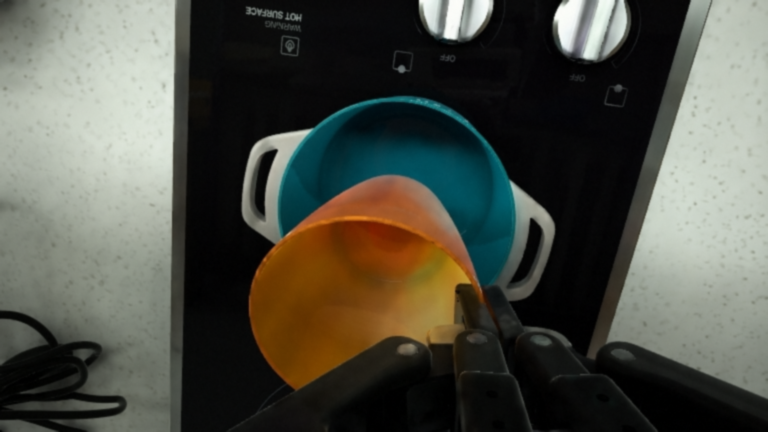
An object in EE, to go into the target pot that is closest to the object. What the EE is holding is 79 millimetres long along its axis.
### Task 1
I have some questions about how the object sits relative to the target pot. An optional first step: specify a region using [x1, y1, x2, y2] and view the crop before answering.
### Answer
[230, 12, 650, 432]
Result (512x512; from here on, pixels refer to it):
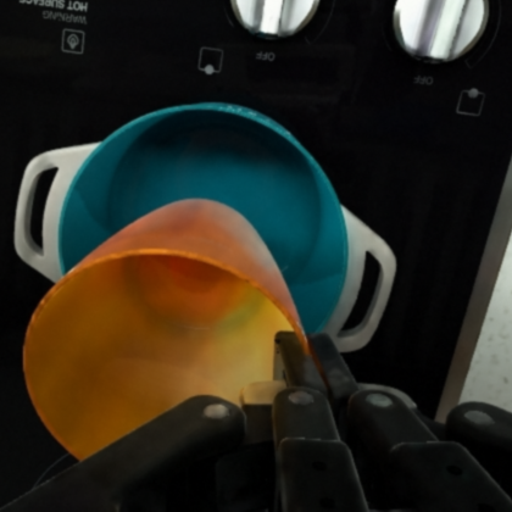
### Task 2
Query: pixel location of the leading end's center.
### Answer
[199, 259]
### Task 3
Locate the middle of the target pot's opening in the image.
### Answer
[199, 254]
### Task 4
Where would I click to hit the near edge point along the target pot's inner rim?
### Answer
[242, 115]
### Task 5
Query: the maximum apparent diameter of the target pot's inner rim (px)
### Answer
283 px
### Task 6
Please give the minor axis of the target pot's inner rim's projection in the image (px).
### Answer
270 px
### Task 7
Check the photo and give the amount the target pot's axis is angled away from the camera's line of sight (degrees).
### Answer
18°
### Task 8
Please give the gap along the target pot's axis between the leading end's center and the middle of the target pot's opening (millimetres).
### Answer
4.4 mm
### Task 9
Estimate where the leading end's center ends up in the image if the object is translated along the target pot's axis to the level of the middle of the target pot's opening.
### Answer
[200, 255]
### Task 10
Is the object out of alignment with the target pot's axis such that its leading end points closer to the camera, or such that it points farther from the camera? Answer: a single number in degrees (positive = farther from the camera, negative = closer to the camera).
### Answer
-8
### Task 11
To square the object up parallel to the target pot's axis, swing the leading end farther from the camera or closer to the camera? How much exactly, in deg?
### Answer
farther, 8°
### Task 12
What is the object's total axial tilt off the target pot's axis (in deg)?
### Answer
8°
